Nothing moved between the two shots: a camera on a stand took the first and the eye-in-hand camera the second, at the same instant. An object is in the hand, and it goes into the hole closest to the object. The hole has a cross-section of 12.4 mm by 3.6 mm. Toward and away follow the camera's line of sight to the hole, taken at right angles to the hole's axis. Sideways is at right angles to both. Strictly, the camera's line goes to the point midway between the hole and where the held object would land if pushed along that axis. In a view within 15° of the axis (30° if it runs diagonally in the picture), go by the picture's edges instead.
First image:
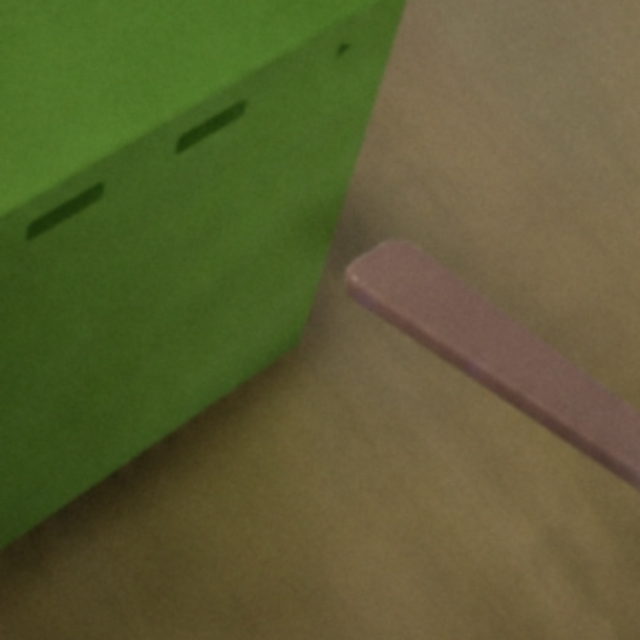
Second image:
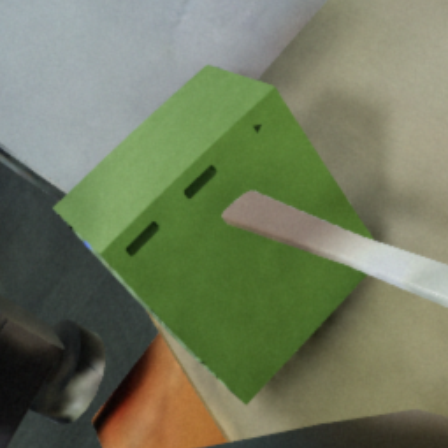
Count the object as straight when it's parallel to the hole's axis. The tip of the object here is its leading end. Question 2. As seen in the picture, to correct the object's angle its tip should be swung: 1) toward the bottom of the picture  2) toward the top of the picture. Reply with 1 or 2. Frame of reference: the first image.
2
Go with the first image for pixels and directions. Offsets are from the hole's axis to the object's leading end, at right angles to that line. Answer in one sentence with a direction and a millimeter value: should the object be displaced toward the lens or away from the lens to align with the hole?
It should be displaced 3.3 mm away from the lens.
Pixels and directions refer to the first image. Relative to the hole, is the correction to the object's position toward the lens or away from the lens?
Away from the lens
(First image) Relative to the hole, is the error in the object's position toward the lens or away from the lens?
Toward the lens
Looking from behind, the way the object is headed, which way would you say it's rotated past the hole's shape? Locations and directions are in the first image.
Clockwise.
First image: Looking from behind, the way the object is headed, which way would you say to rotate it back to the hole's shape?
Counterclockwise.
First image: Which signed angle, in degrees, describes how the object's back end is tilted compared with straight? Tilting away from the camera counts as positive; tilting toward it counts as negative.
-4.5°
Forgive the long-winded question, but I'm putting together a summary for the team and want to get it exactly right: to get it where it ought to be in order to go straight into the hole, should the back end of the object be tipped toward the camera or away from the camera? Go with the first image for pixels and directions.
Away
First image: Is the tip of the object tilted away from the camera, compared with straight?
Yes
